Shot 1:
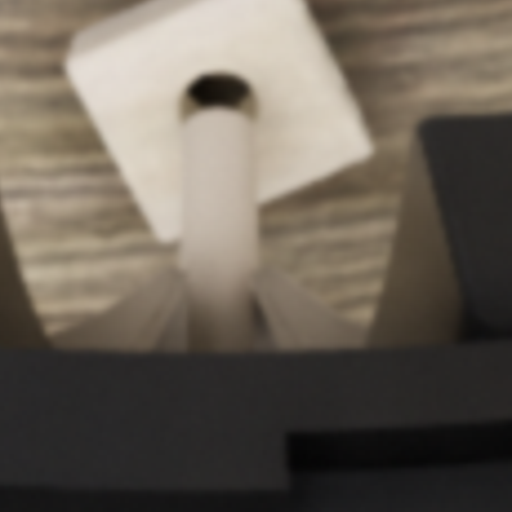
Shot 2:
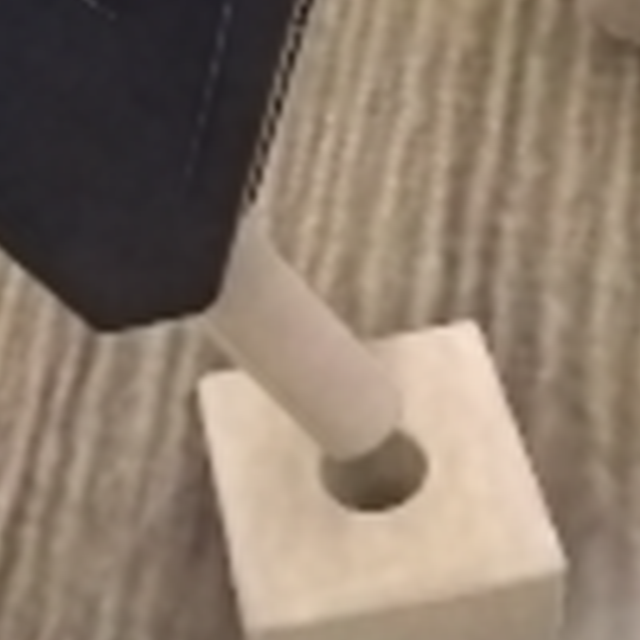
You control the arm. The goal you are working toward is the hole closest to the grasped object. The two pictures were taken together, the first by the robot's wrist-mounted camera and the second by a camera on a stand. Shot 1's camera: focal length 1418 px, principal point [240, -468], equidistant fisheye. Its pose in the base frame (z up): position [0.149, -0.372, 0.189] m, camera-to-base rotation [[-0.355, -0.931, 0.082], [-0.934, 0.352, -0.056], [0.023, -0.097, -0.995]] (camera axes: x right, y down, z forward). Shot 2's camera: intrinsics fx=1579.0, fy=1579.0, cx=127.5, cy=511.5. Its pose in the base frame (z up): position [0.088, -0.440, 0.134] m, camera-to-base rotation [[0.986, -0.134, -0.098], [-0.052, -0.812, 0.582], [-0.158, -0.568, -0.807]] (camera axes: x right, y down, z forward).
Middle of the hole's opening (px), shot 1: [219, 109]
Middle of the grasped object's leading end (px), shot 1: [219, 127]
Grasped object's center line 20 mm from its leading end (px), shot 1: [218, 261]
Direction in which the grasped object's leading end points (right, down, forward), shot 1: [0.00, -0.46, 0.89]
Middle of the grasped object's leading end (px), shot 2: [365, 423]
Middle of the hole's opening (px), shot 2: [372, 465]
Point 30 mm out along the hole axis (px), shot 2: [359, 235]
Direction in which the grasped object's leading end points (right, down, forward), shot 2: [0.64, 0.58, 0.51]
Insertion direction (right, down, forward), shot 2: [0.16, 0.57, 0.81]
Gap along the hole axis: 6.1 mm
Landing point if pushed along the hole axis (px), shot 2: [368, 464]
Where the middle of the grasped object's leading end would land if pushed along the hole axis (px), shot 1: [218, 112]
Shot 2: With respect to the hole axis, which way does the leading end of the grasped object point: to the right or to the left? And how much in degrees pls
31° right
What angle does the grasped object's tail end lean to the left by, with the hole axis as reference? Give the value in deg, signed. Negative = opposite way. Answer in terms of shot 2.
31
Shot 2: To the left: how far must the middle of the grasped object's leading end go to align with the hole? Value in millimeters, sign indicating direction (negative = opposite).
-0.4
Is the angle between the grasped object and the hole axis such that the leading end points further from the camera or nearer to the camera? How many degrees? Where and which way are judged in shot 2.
11° nearer
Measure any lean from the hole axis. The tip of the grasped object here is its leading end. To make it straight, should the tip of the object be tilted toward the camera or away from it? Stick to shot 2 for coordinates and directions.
The tip should be tilted 11° away from the camera.
